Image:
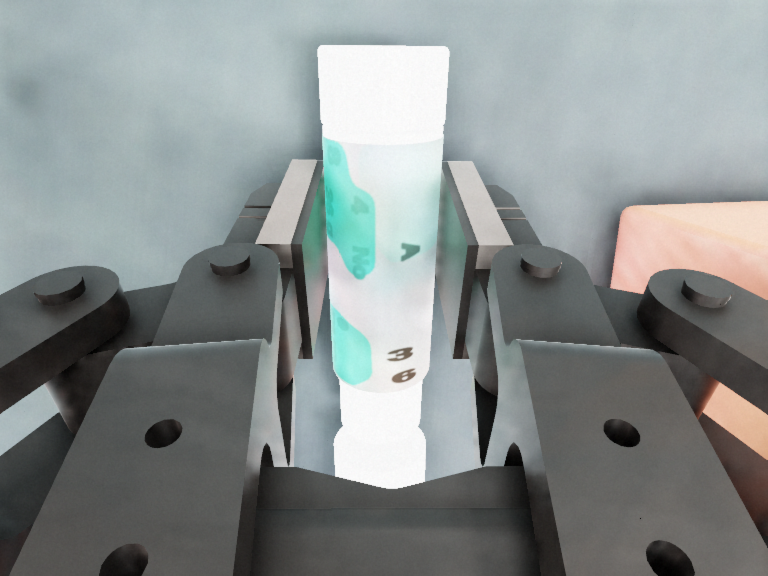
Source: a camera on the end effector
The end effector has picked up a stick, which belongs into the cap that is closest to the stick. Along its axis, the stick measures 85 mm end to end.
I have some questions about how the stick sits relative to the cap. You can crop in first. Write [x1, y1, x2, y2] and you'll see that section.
[140, 30, 590, 480]
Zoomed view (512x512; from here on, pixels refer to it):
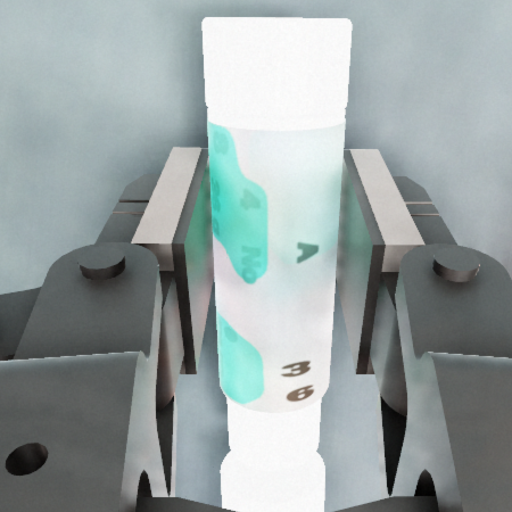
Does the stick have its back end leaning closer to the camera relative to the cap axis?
Yes
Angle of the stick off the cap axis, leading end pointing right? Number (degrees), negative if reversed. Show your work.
Leading end at [273, 439]
50 mm back along its center line: [275, 229]
If it were straight, that would be at [270, 220]
The difference has a component of 4.5 px right
At about 5.27 px/mm, that's 4.5 / 5.27 = 0.9 mm
Its back end leans asin(0.9 / 50) = 1° that way, so its leading end points left
Final answer: -1
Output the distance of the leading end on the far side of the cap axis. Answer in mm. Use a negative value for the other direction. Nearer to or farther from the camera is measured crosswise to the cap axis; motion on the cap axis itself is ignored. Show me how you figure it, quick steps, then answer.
Leading end at [273, 439], cap at [272, 466]
Gap along the axis ≈ 5.8 mm
Pushed straight in, it lands at [274, 460]
Its miss has a component of 6.2 px farther from the camera
Scale that way ≈ 2.78 px/mm
Offset = 6.2 / 2.78 = 2.2 mm
Final answer: +2.2
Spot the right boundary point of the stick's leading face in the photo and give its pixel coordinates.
[318, 438]
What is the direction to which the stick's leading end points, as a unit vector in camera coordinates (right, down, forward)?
[-0.01, 0.89, 0.45]
